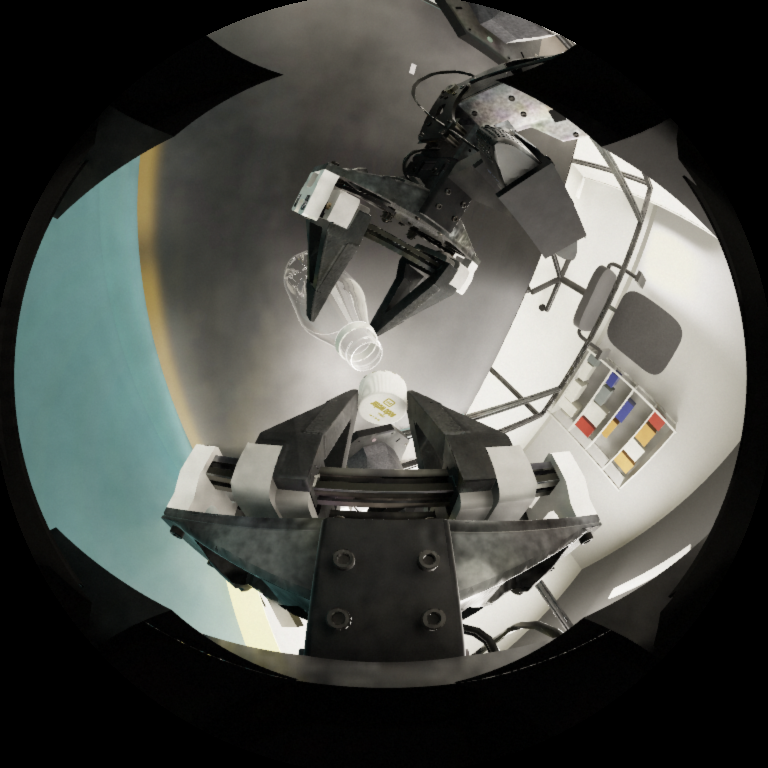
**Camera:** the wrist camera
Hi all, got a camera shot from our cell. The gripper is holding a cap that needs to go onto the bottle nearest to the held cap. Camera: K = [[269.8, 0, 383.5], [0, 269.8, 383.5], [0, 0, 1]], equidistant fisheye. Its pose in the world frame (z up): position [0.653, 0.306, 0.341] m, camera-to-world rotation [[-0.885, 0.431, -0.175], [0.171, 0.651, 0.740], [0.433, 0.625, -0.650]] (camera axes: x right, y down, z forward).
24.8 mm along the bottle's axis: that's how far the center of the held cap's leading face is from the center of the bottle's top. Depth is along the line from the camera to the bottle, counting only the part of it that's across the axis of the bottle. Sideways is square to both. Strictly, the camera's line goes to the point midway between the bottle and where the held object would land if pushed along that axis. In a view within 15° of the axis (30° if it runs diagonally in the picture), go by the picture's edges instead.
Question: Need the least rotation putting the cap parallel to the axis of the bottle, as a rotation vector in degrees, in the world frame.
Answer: [-6, -25, 0]
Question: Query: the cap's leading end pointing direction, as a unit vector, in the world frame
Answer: [-0.42, 0.10, -0.90]
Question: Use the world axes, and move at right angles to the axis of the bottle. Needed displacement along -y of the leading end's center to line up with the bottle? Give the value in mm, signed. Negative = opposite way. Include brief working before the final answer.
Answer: Move right ≈ 3.2 mm, along [-0.97, -0.22, 0.00]
Move to the far side ≈ -7.1 mm, along [-0.22, 0.97, 0.00]
y: 3.2 × -0.22 + -7.1 × 0.97 = -7.6 mm
So: 7.6
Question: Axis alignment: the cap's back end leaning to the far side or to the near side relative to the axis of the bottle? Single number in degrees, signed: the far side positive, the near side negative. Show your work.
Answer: Leading end at x=382, y=388
10 mm back along its center line: x=382, y=399
If it were straight, that would be at x=389, y=398
The difference has a component of 1.9 px to the near side
At about 1.0 px/mm, that's 1.9 / 1.0 = 1.9 mm
Its back end leans asin(1.9 / 10) = 11° that way, so its leading end points to the far side
So: -11
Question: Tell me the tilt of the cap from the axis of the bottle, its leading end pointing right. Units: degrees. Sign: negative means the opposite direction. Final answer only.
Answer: 23
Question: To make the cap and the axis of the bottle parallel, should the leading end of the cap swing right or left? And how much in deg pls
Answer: 23° left
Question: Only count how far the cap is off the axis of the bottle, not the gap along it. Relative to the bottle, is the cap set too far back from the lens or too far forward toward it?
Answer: Too far back from the lens, 7.1 mm.
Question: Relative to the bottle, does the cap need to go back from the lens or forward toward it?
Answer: Forward toward the lens, 7.1 mm.
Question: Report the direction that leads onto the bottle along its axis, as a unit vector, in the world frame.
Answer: [0.00, 0.00, -1.00]
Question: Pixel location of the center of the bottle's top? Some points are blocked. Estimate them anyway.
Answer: x=367, y=357
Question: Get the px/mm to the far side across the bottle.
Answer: 1.1
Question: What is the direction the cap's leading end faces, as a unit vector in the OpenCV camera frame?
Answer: [0.00, -0.68, 0.73]
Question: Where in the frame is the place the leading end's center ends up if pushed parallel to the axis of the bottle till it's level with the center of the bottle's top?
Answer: x=367, y=365
